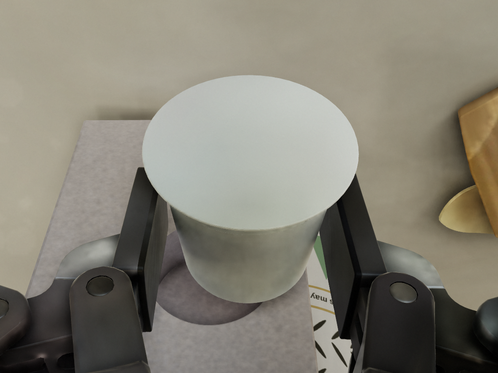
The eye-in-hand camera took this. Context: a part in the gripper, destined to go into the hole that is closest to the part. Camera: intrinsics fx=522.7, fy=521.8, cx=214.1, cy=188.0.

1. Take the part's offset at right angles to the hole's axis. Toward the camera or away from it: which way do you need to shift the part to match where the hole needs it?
Away
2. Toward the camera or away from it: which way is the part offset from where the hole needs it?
Toward
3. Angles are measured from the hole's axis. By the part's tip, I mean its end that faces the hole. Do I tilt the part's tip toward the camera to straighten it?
Yes.
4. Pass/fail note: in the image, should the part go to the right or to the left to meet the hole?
To the left
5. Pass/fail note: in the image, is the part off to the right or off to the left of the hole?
Off to the right
